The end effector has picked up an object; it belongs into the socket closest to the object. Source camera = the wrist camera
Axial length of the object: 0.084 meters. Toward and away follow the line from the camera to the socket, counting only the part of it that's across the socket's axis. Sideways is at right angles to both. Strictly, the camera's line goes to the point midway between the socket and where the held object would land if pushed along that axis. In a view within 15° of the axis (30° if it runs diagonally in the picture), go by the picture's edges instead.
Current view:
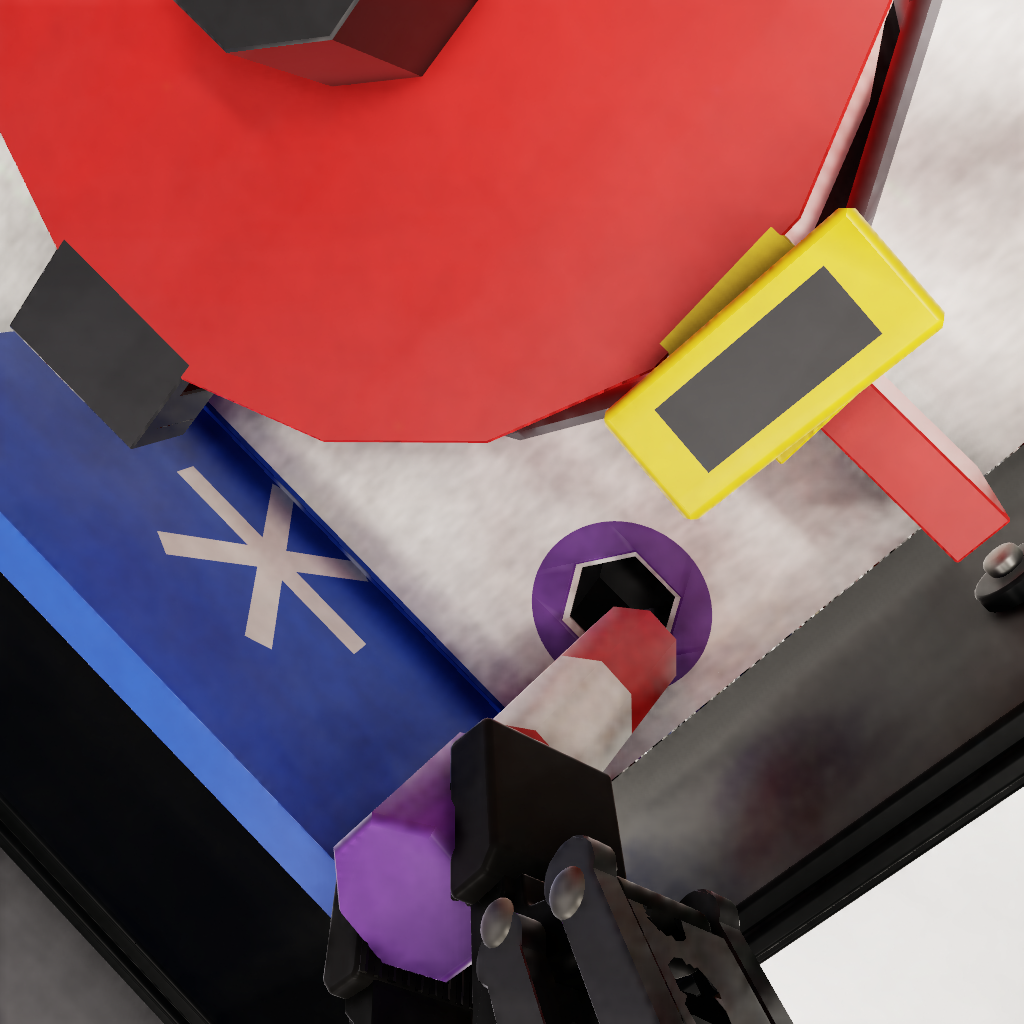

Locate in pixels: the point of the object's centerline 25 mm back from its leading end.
(599, 688)
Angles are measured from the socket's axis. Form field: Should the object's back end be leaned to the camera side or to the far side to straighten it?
The back end should be leaned 4° to the camera side.
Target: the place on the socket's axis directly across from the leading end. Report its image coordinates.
(618, 612)
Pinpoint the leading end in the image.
(648, 633)
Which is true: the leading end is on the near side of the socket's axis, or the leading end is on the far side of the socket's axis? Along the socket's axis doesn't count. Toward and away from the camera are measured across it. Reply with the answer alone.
Far side
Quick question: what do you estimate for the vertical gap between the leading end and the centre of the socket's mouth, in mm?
1
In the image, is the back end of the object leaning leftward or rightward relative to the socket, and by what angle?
Leftward, 7°
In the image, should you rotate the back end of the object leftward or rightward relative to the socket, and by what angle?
Rightward, 7°
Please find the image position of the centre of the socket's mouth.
(619, 610)
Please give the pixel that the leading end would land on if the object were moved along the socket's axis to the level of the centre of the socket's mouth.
(649, 631)
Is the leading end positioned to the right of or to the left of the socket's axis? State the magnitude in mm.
6 mm right
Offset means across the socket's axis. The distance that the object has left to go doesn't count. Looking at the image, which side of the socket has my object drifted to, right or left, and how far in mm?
Right, 6 mm
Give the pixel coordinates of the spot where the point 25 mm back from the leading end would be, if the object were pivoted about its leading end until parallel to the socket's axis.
(620, 688)
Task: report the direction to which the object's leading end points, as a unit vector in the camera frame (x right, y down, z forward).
[0.43, -0.24, 0.87]
